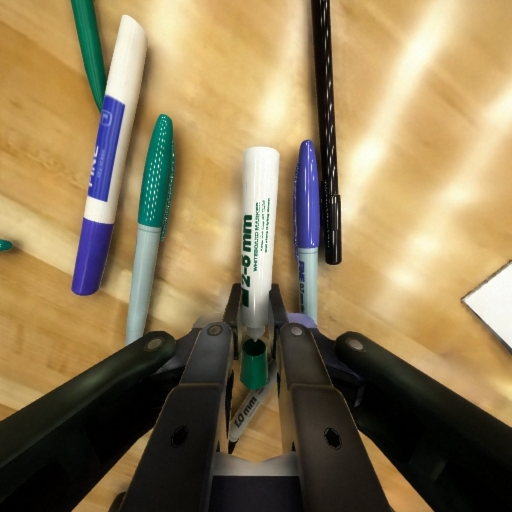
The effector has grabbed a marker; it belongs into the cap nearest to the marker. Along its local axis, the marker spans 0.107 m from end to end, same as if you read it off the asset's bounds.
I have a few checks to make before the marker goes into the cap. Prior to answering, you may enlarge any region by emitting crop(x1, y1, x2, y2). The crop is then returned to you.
crop(200, 270, 300, 370)
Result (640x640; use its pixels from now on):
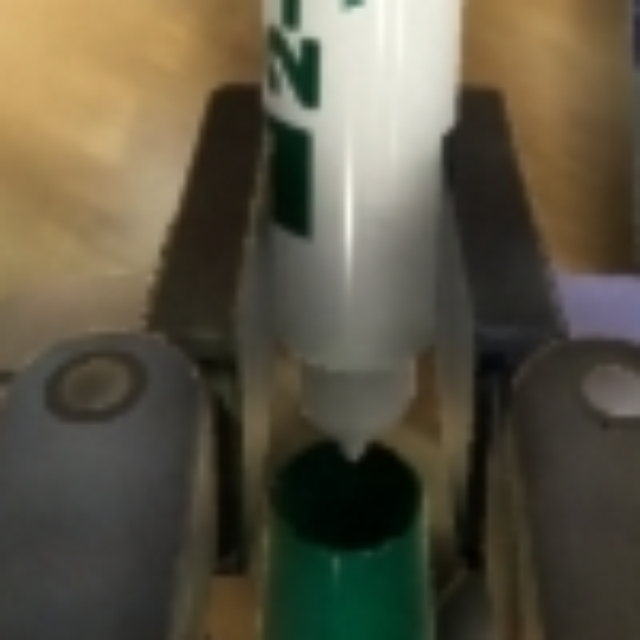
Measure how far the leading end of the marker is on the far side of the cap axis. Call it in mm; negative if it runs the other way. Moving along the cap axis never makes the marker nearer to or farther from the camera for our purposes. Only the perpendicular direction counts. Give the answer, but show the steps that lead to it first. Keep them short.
Leading end at (352, 456), cap at (347, 492)
Gap along the axis ≈ 2.6 mm
Pushed straight in, it lands at (352, 478)
Its miss has a component of 13.6 px further from the camera
Scale that way ≈ 7.7 px/mm
Offset = 13.6 / 7.7 = 1.8 mm
Answer: 1.8
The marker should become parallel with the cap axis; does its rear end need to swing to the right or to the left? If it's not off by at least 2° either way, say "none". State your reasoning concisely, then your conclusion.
Leading end at (352, 456)
30 mm back along its center line: (362, 182)
If it were straight, that would be at (360, 181)
The difference has a component of 2.2 px to the right
At about 10.72 px/mm, that's 2.2 / 10.72 = 0.2 mm
Its rear end leans asin(0.2 / 30) = 0° that way
Answer: none
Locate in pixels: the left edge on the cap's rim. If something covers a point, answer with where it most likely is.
(275, 489)
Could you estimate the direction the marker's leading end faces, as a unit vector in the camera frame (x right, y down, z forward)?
[-0.03, 0.97, 0.23]
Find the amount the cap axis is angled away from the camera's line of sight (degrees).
48°
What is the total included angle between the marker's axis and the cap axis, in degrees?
1°
